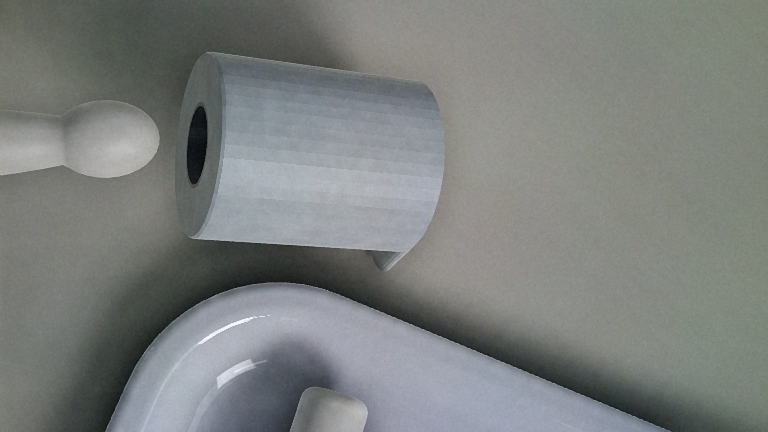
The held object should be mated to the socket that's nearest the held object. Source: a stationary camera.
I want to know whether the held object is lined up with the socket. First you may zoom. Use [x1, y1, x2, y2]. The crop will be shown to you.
[20, 0, 300, 280]
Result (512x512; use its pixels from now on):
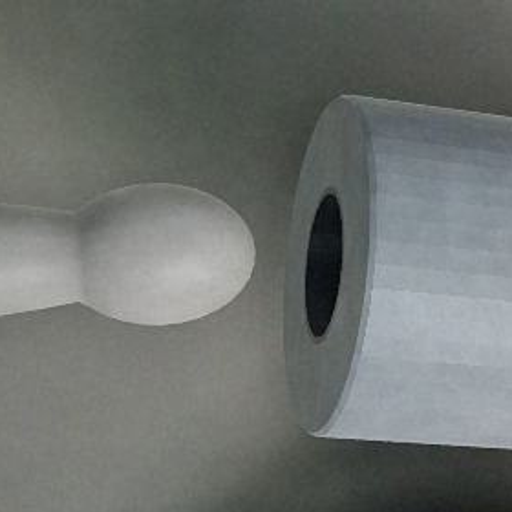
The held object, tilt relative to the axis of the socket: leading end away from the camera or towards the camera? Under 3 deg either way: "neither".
Towards
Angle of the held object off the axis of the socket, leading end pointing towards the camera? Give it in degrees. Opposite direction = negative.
15
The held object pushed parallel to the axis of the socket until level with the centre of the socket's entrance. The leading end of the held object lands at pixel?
x=330, y=258
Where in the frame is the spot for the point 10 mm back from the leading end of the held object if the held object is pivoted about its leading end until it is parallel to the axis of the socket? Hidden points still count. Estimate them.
x=155, y=240
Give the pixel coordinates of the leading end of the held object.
x=255, y=251
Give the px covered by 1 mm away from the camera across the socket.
2.3
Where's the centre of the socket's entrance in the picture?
x=323, y=265
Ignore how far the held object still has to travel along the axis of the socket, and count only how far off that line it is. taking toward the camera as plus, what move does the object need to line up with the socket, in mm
-3 mm
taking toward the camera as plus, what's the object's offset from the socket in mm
+3 mm
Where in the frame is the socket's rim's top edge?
x=329, y=193
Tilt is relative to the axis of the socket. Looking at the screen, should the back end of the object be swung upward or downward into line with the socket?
upward
